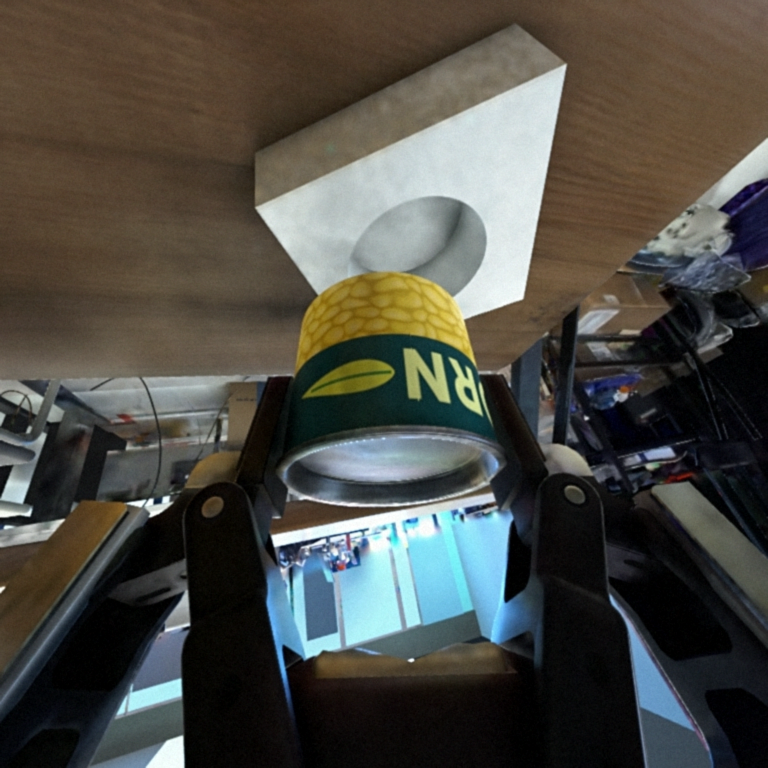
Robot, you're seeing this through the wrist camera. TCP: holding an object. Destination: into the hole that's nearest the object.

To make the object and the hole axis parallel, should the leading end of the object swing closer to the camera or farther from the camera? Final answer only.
Closer
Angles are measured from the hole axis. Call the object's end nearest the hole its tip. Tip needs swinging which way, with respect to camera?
Toward the camera.
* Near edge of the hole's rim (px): (404, 202)
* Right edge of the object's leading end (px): (463, 321)
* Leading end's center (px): (383, 339)
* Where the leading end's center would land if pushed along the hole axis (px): (367, 276)
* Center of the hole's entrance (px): (417, 267)
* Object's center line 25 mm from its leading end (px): (386, 392)
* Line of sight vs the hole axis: 44 degrees
